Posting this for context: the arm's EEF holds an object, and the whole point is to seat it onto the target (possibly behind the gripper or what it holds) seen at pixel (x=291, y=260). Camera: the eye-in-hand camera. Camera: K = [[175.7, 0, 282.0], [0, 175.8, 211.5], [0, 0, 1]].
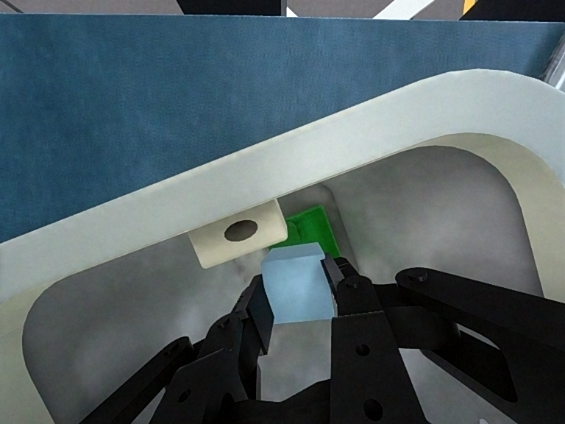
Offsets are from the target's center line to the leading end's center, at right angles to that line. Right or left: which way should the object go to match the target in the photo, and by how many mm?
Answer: Left, 4.8 mm
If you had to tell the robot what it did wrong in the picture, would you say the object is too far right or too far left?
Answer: I'd say it's too far right.
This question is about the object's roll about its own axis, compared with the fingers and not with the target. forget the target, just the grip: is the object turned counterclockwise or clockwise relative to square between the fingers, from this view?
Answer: clockwise
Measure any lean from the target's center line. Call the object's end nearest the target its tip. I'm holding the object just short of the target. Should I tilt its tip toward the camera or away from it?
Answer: Toward the camera.
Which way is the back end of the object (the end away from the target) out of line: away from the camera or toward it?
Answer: Toward it
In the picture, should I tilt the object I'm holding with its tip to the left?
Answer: Yes
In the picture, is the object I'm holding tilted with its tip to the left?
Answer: No
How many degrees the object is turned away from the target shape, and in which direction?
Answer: 11° clockwise
